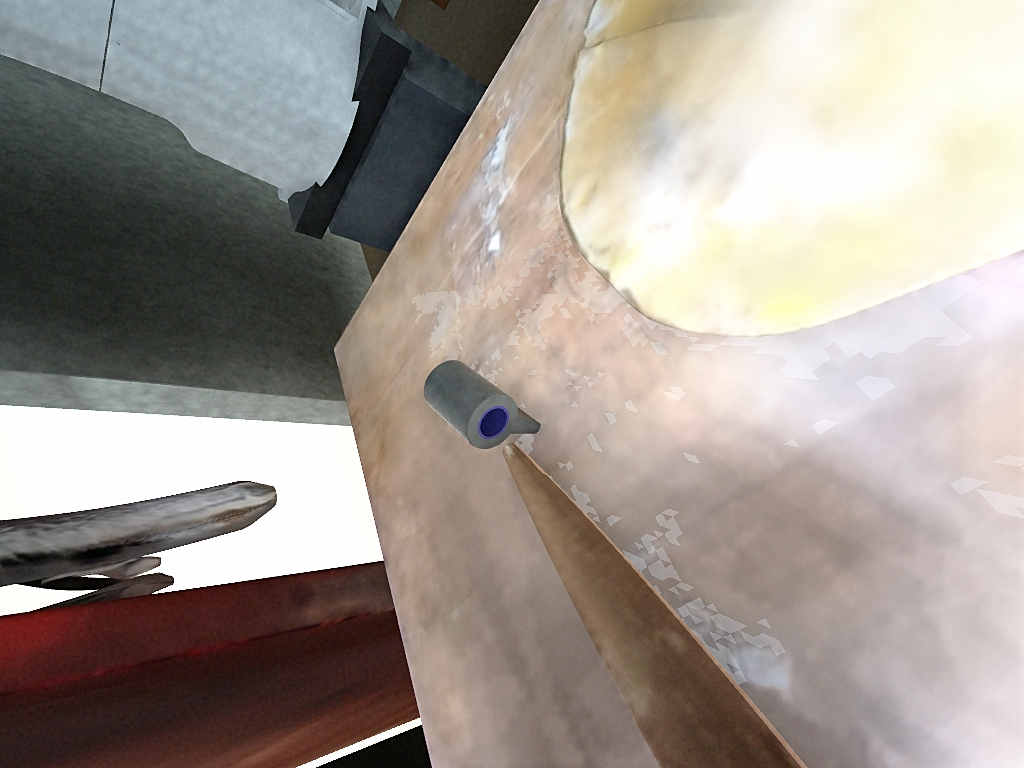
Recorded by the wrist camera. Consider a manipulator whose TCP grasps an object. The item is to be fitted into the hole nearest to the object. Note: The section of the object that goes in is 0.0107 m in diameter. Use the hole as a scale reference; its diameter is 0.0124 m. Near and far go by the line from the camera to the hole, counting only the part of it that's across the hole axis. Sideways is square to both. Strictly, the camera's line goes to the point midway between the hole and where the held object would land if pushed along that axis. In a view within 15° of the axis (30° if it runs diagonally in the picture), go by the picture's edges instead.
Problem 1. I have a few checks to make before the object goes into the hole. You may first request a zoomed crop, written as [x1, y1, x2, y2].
[460, 370, 610, 520]
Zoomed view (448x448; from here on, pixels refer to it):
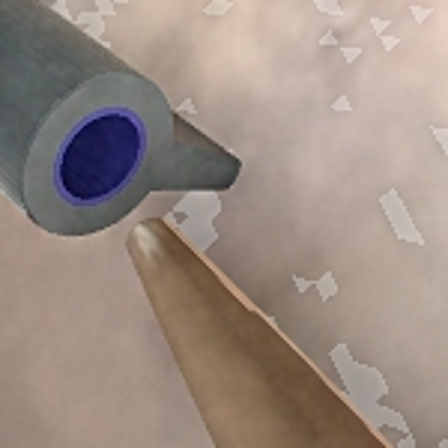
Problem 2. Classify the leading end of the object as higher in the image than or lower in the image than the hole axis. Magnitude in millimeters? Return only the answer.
Lower, 3.6 mm
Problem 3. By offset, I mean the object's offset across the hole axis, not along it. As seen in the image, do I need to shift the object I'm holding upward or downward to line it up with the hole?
upward
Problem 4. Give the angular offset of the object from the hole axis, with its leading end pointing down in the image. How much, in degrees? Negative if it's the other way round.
-12
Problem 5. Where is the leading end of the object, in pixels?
(144, 230)
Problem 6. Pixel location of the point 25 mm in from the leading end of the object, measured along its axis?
(242, 371)
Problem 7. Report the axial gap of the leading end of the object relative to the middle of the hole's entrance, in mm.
12.1 mm
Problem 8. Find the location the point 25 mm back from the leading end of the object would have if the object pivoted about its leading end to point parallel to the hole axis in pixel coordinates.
(271, 338)
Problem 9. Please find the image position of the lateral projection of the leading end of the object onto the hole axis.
(154, 201)
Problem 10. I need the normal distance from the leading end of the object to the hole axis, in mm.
4.2 mm
